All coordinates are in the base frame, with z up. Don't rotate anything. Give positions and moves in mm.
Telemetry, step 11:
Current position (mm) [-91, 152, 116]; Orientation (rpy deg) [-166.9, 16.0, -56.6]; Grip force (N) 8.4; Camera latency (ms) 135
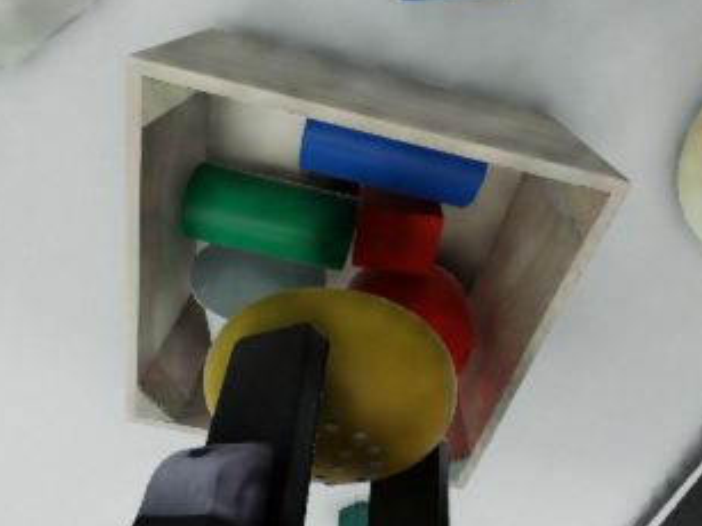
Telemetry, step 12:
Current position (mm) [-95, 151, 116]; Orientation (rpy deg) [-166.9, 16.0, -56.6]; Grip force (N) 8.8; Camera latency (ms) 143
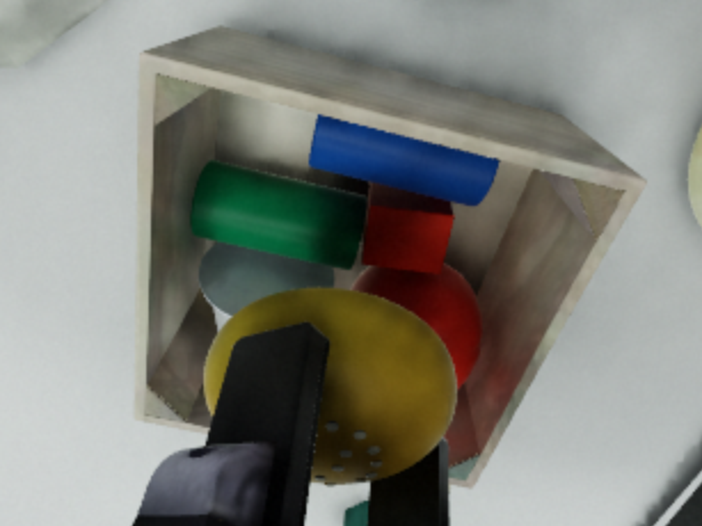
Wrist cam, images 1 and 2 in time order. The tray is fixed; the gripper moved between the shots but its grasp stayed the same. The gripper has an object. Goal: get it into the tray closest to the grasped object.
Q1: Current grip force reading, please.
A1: 8.8 N
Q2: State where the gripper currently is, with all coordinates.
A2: [-95, 151, 116]
